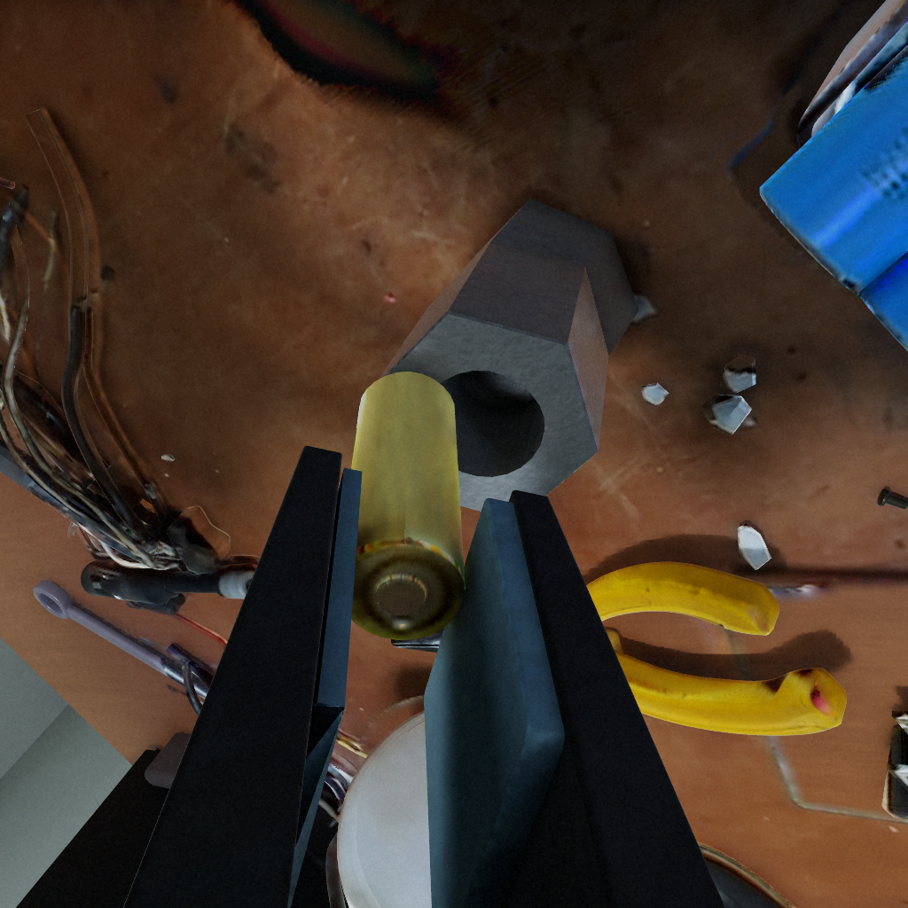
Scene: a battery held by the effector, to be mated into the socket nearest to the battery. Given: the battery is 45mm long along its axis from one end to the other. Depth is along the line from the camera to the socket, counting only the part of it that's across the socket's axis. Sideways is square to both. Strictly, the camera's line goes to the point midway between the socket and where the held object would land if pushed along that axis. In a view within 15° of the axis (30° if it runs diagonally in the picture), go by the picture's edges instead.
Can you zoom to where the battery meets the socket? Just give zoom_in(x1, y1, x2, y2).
zoom_in(130, 200, 590, 660)
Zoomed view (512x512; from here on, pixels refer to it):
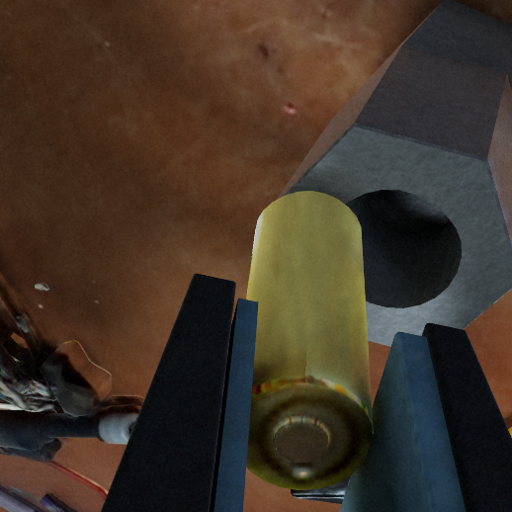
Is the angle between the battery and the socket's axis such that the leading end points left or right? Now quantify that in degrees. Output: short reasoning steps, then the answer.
Leading end at (308, 232)
30 mm back along its center line: (304, 355)
If it were straight, that would be at (247, 338)
The difference has a component of 58.1 px right
At about 9.11 px/mm, that's 58.1 / 9.11 = 6.4 mm
Its back end leans asin(6.4 / 30) = 12° that way, so its leading end points left
Answer: 12° left
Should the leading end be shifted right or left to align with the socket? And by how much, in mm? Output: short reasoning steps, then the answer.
Leading end at (308, 232), socket at (393, 247)
Gap along the axis ≈ 4.4 mm
Pushed straight in, it lands at (315, 219)
Its miss has a component of 81.7 px left
Scale that way ≈ 7.26 px/mm
Offset = 81.7 / 7.26 = 11.3 mm
Answer: 11.3 mm right
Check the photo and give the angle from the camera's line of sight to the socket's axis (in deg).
25
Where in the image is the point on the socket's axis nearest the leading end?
(388, 260)
